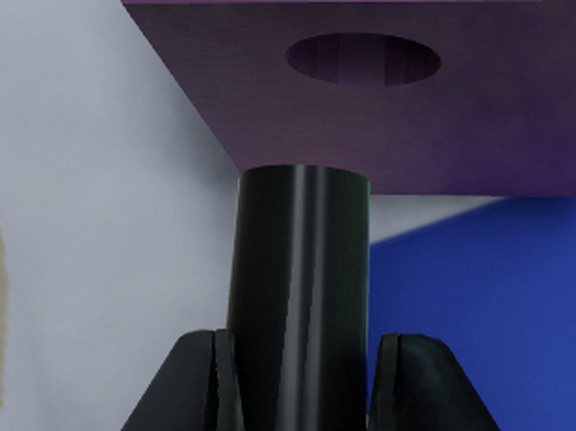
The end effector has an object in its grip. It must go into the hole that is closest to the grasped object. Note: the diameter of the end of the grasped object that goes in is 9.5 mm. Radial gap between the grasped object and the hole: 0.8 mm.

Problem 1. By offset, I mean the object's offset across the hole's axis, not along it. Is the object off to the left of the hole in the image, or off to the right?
It's off to the left.
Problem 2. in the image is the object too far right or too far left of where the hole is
too far left
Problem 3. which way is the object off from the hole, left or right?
left
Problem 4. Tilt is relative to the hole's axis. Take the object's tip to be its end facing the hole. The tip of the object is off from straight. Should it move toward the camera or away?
away
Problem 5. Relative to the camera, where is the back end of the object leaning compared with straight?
Away from the camera
